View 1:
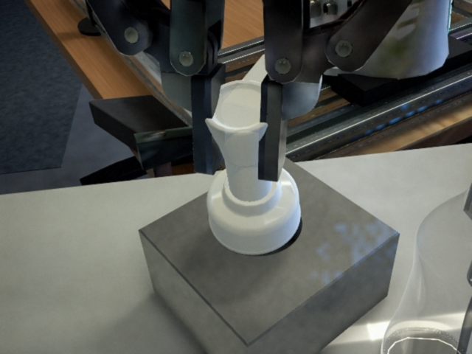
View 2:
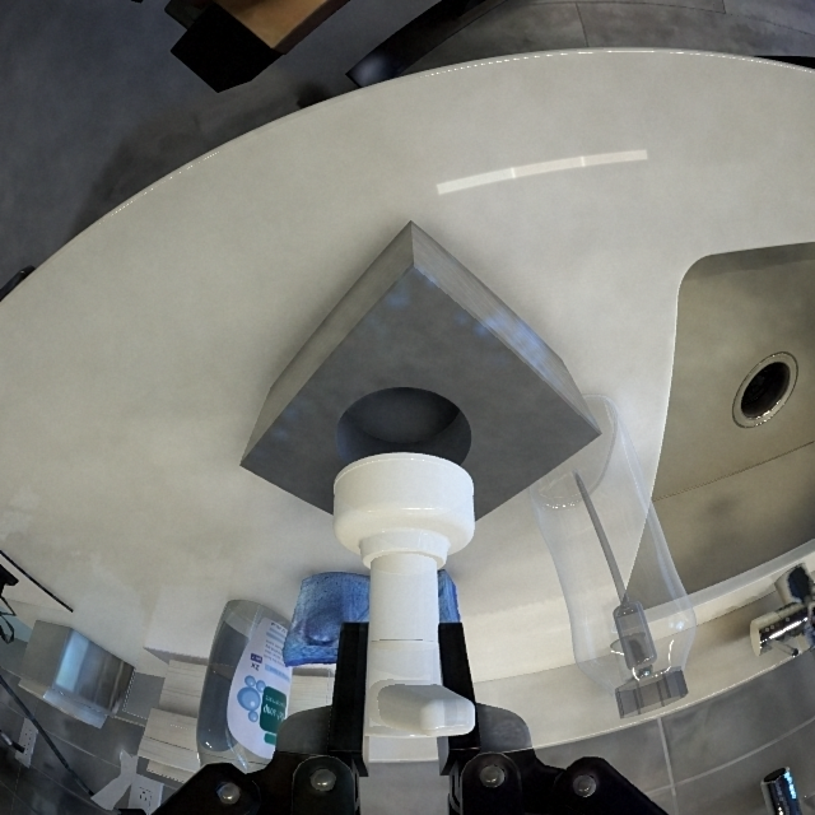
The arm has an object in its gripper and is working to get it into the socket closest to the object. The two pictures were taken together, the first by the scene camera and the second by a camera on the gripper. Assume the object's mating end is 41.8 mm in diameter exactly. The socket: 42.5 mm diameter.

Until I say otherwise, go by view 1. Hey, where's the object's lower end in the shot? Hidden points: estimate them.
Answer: (254, 214)
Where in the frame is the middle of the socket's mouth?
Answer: (258, 222)
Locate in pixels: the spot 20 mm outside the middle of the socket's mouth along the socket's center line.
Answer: (256, 192)
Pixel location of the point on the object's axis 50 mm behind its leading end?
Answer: (244, 142)
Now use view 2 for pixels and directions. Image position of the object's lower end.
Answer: (403, 490)
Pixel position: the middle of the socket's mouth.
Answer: (403, 443)
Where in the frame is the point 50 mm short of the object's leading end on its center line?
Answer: (402, 659)
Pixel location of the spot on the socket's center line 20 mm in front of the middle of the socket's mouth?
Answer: (403, 492)
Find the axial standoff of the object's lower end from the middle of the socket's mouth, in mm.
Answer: 12.9 mm
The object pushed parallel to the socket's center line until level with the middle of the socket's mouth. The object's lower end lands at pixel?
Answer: (403, 460)
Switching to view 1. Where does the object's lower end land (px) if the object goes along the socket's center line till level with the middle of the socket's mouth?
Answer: (255, 234)
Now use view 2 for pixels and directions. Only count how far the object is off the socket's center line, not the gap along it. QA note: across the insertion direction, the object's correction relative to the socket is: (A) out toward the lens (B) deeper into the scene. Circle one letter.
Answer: A
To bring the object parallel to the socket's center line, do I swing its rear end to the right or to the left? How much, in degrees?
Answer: Right, 1 degree
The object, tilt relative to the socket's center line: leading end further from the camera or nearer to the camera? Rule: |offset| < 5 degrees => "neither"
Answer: Nearer
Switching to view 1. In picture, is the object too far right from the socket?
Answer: No
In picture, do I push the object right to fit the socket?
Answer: Yes
